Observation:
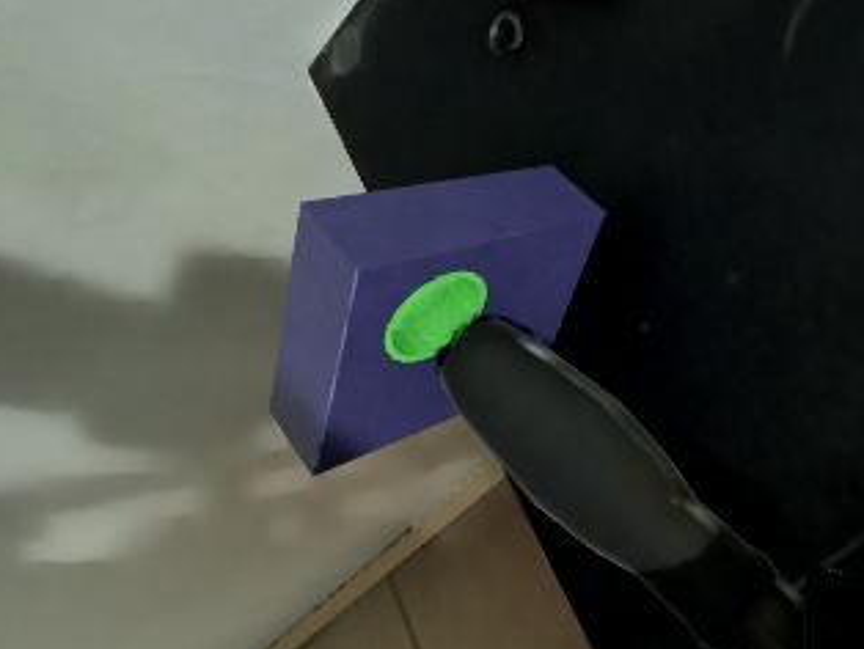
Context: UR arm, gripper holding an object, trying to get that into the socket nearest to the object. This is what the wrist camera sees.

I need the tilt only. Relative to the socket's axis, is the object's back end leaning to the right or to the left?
right
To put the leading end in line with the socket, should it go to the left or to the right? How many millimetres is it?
1.1 mm left
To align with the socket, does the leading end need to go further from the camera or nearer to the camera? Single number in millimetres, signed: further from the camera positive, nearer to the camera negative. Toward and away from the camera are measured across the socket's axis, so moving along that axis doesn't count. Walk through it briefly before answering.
Leading end at [466, 344], socket at [437, 317]
Gap along the axis ≈ 6.9 mm
Pushed straight in, it lands at [453, 329]
Its miss has a component of 19.4 px further from the camera
Scale that way ≈ 1.87 px/mm
Offset = 19.4 / 1.87 = 10.4 mm
Final answer: -10.4
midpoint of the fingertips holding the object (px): [828, 644]
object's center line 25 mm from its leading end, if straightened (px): [518, 403]
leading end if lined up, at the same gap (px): [451, 333]
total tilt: 3 degrees
